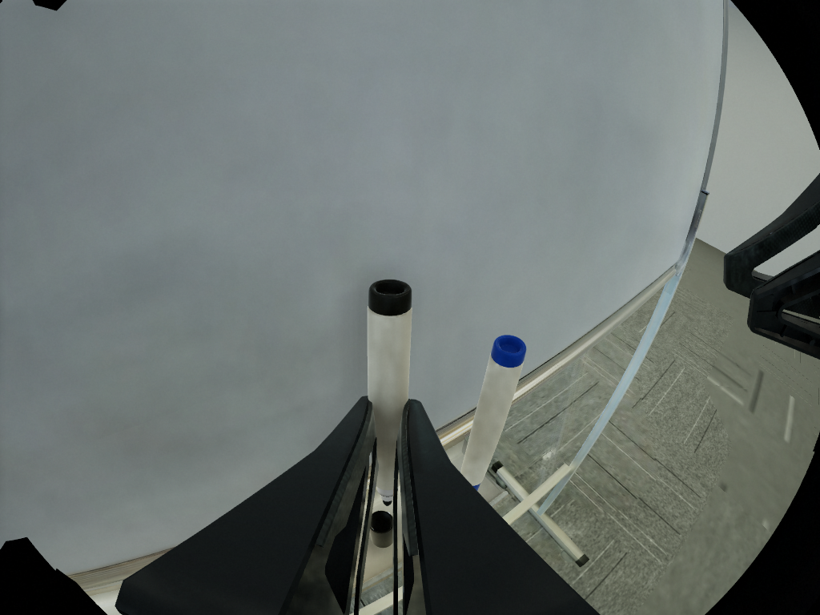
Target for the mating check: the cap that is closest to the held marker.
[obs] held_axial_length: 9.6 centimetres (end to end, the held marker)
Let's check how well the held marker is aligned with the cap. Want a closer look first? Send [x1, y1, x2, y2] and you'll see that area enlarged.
[350, 450, 450, 550]
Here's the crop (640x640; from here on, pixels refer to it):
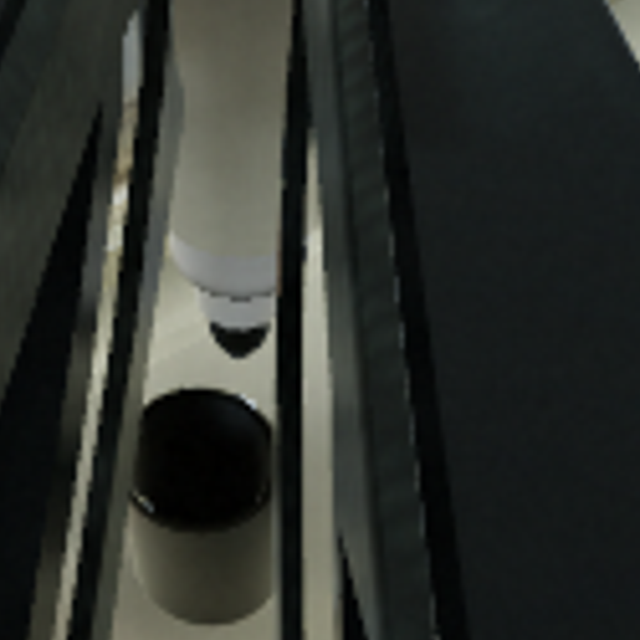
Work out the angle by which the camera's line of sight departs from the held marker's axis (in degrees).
29°
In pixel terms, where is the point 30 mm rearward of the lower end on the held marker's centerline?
(240, 84)
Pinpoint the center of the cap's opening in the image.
(198, 457)
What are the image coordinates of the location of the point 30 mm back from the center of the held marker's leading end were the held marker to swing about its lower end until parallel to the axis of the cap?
(234, 131)
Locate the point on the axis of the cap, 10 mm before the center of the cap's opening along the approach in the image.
(194, 401)
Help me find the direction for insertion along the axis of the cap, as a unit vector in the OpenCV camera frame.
[-0.04, 0.82, 0.57]
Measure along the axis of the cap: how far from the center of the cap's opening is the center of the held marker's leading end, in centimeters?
0.26 cm
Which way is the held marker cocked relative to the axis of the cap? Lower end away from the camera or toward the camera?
Toward
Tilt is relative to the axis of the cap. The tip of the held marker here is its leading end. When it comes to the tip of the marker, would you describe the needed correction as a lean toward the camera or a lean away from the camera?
Away
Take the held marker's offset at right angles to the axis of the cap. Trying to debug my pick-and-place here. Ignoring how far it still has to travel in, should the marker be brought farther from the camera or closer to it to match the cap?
Closer
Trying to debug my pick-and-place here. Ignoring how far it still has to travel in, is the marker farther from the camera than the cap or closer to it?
Farther
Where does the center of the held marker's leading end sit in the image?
(239, 349)
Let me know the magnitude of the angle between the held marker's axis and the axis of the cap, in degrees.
6°
